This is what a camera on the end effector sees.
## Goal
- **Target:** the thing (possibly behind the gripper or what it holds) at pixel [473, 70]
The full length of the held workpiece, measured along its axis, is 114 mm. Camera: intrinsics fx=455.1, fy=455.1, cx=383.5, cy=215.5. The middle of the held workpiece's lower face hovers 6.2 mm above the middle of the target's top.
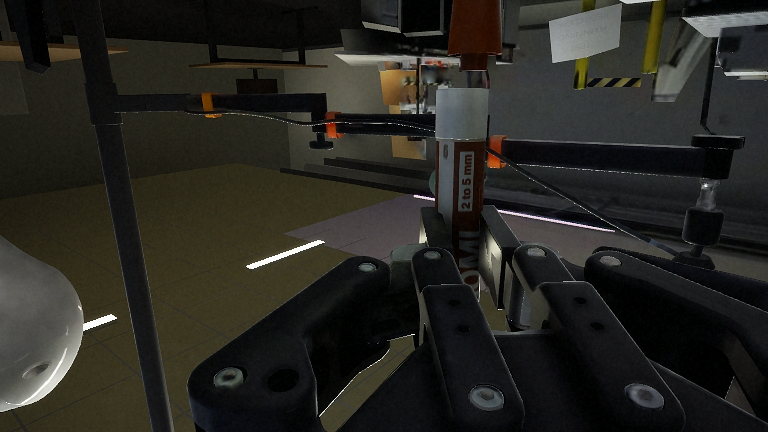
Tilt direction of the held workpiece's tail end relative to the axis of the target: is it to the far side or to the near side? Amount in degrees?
near side, 3°

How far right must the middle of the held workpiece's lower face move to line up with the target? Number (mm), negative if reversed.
+3.8

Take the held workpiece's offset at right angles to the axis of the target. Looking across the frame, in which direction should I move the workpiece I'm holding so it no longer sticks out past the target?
To the right.

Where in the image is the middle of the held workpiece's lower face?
(462,89)

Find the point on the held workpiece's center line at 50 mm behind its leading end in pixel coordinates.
(458,229)

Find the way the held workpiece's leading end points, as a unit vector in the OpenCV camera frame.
[-0.01, -0.97, -0.23]

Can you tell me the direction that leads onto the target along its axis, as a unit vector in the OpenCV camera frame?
[-0.02, -0.96, -0.27]

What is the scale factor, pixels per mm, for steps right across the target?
2.9

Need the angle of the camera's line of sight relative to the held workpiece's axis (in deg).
88°

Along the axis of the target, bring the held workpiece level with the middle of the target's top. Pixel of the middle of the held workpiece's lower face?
(462,70)

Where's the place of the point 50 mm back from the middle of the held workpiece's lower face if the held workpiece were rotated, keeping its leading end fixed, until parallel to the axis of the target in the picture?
(458,227)

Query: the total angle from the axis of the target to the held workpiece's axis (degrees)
3°
